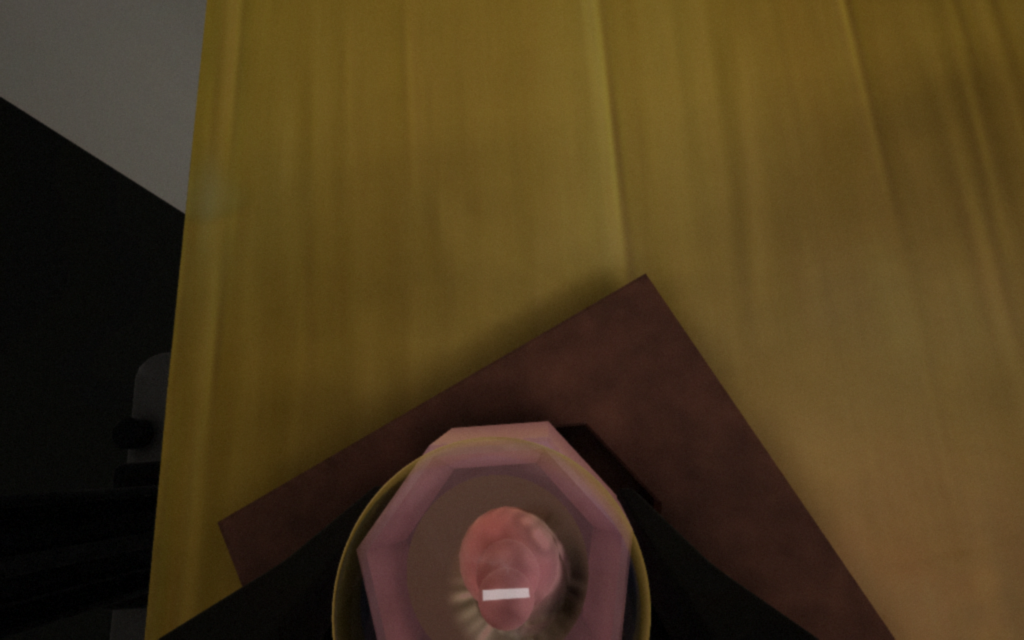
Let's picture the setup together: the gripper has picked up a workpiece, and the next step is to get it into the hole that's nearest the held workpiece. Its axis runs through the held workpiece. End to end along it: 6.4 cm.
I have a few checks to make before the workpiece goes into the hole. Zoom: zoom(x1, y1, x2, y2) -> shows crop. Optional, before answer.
zoom(300, 160, 780, 640)
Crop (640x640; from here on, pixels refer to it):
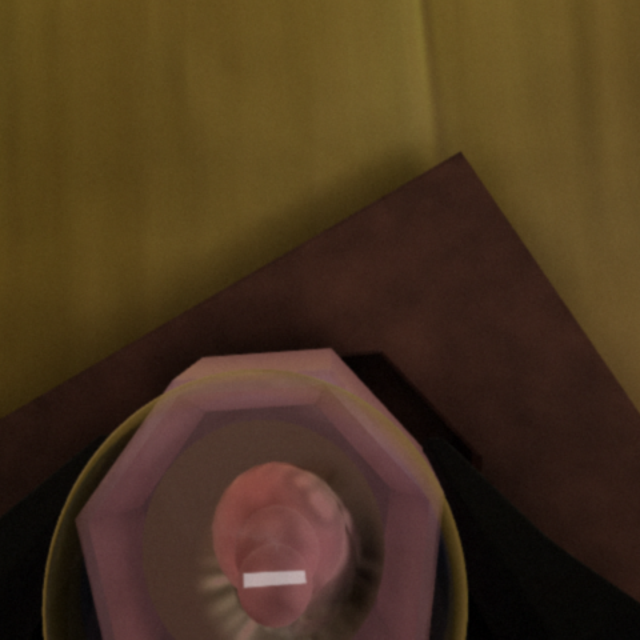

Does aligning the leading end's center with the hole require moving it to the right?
Yes

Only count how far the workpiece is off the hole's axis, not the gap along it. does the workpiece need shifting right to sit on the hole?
yes

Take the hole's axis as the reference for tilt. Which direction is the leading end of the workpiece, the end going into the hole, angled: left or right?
left

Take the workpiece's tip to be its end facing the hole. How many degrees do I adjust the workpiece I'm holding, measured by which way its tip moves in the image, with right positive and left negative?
5°

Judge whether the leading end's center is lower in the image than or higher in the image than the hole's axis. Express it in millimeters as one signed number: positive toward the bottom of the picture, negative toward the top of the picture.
-2.4

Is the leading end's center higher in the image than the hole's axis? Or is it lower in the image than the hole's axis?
Higher

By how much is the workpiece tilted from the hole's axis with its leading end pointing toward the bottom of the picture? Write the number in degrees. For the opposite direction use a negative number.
-2

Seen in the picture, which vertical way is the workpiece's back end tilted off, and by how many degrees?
Down, 2°
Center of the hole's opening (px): [324, 506]
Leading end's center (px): [276, 492]
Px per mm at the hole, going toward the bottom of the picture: 6.5
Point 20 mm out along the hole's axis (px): [317, 527]
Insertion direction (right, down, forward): [0.10, 0.24, 0.97]
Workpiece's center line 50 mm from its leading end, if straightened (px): [221, 556]
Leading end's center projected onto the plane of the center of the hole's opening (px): [277, 490]
